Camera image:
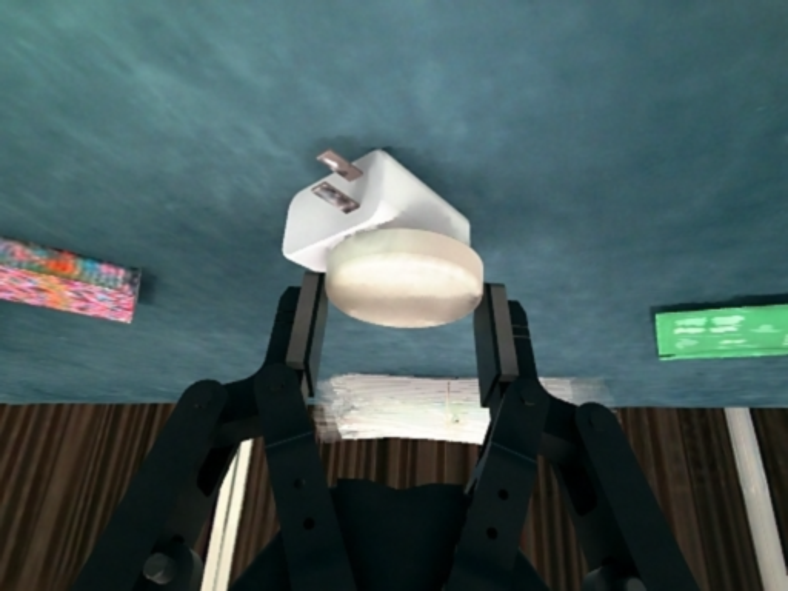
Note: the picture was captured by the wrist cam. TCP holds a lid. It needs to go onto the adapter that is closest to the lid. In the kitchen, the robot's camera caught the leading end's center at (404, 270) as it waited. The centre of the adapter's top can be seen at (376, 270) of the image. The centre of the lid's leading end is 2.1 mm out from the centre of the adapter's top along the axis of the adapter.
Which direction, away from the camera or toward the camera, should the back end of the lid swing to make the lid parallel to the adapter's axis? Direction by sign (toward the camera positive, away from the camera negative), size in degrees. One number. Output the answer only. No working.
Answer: -2

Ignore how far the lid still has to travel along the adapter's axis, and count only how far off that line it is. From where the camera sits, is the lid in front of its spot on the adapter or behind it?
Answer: in front

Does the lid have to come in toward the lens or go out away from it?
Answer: out

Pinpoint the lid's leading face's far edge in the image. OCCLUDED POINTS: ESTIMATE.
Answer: (400, 301)

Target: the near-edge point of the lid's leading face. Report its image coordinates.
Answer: (409, 227)

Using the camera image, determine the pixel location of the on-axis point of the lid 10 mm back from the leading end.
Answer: (403, 295)

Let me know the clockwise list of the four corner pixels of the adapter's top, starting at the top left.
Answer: (283, 259), (372, 221), (464, 280), (378, 304)

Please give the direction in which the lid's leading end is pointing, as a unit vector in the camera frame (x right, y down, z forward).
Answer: [0.05, -0.90, 0.42]

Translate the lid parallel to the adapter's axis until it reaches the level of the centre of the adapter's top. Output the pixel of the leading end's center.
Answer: (404, 264)
